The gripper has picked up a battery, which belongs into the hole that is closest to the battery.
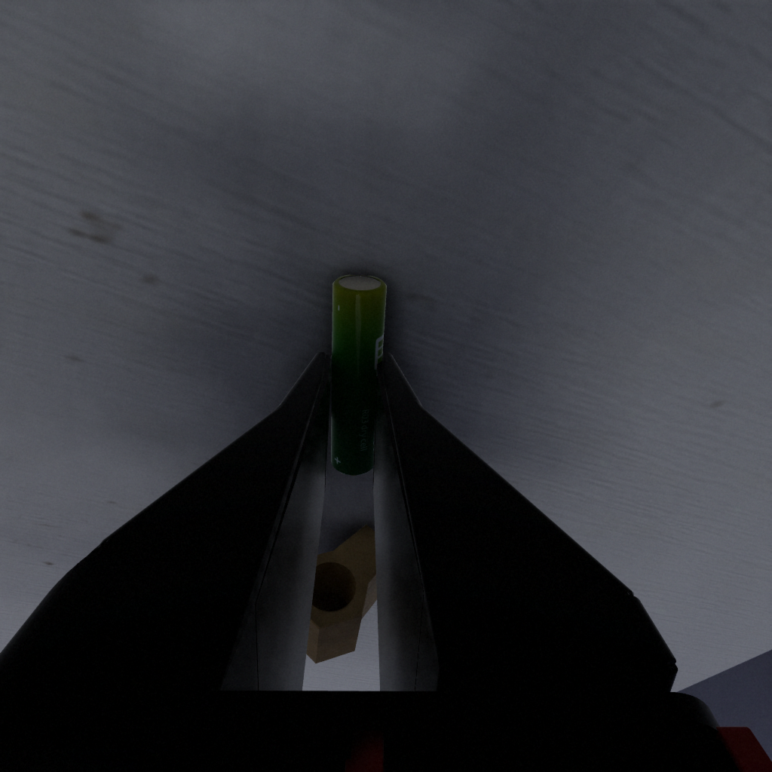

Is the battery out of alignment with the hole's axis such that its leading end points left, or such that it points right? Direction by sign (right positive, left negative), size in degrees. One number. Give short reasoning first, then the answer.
Leading end at (353, 466)
30 mm back along its center line: (357, 350)
If it were straight, that would be at (366, 369)
The difference has a component of 11.0 px left
At about 5.05 px/mm, that's 11.0 / 5.05 = 2.2 mm
Its rear end leans asin(2.2 / 30) = 4° that way, so its leading end points right
So: +4
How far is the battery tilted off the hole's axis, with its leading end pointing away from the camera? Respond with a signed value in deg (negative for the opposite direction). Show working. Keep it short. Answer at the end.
If it were straight, the battery would be seen about 38° from end-on
It's seen about 51° from end-on
Its rear end leans 51 - 38 = 13° farther from the camera, so its leading end points closer to the camera
So: -13
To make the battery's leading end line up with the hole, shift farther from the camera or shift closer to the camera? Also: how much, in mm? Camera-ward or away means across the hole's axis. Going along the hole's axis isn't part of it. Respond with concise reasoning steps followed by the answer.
Leading end at (353, 466), hole at (330, 585)
Gap along the axis ≈ 45.4 mm
Pushed straight in, it lands at (340, 564)
Its miss has a component of 22.3 px farther from the camera
Scale that way ≈ 3.33 px/mm
Offset = 22.3 / 3.33 = 6.7 mm
So: 6.7 mm closer
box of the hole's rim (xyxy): [304, 562, 355, 611]
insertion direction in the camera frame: [-0.12, 0.72, 0.68]
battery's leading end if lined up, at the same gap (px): (341, 489)
